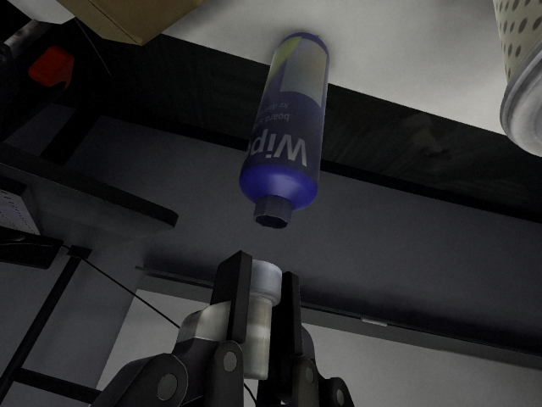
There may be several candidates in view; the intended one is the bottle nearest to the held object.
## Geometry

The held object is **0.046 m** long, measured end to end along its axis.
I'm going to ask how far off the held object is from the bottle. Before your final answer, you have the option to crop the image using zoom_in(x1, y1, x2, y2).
zoom_in(170, 170, 390, 390)
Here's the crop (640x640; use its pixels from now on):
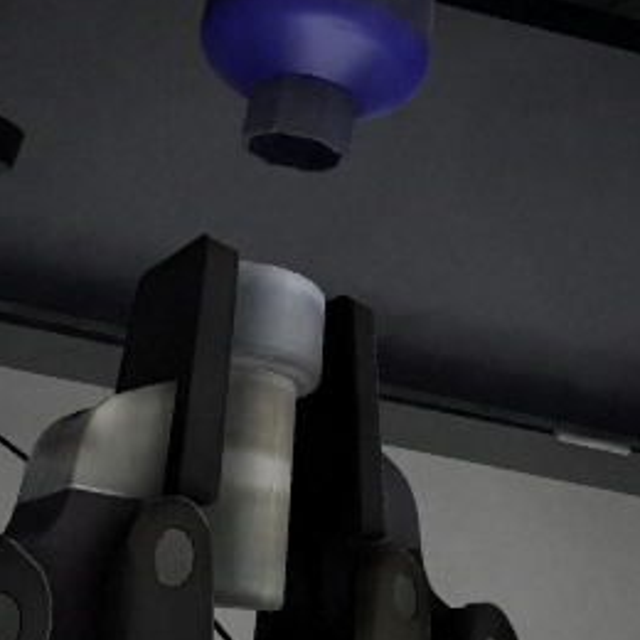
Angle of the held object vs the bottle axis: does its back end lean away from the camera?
no
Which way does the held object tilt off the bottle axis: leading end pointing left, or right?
left
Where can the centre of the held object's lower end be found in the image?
[248, 295]
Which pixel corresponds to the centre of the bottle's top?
[293, 152]
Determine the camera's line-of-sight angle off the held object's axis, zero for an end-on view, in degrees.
67
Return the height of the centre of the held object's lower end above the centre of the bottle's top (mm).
29
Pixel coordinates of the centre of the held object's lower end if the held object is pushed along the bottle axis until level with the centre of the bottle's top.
[278, 153]
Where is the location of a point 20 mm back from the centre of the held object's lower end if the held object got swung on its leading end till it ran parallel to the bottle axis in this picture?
[224, 412]
